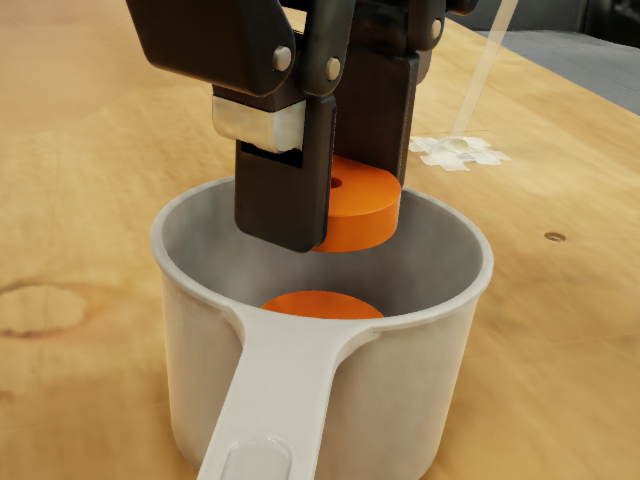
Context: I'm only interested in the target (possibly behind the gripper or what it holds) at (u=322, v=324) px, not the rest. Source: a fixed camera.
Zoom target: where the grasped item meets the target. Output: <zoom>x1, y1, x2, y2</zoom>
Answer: <zoom>190, 170, 450, 430</zoom>
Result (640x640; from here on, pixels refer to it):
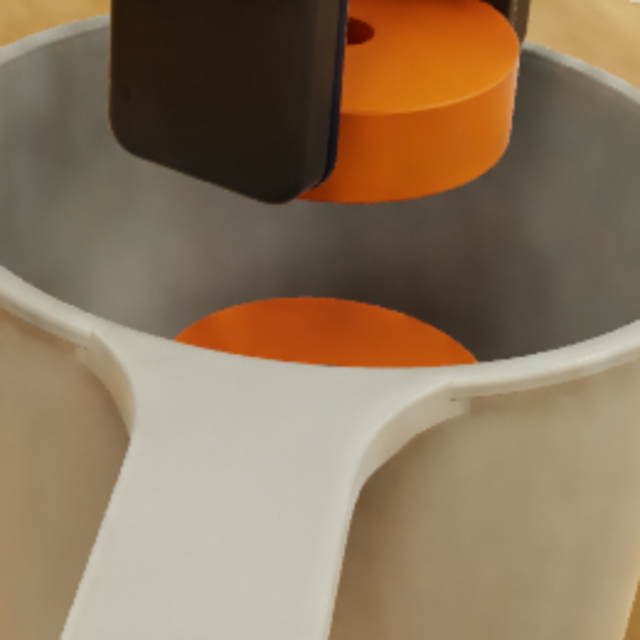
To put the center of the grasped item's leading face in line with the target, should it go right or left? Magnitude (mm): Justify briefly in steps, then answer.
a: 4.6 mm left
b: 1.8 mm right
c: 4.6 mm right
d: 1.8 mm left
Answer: Bottom at [332, 118], target at [326, 379]
Gap along the axis ≈ 30.8 mm
Pushed straight on, it lands at [309, 374]
Its miss has a component of 16.7 px left
Scale that way ≈ 9.22 px/mm
Offset = 16.7 / 9.22 = 1.8 mm
=> b
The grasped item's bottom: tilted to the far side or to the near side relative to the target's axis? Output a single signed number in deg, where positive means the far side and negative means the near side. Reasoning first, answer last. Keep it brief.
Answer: Bottom at [332, 118]
10 mm back along its center line: [339, 29]
If it were straight, that would be at [340, 28]
The difference has a component of 1.1 px to the near side
At about 3.84 px/mm, that's 1.1 / 3.84 = 0.3 mm
Its top leans asin(0.3 / 10) = 2° that way, so its bottom points to the far side
=> 2
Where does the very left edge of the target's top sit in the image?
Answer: [157, 364]
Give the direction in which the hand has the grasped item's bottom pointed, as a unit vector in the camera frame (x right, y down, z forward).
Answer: [-0.07, 0.88, 0.47]
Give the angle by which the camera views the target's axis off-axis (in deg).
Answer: 58 degrees
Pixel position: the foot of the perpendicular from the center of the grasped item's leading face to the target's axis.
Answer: [350, 123]
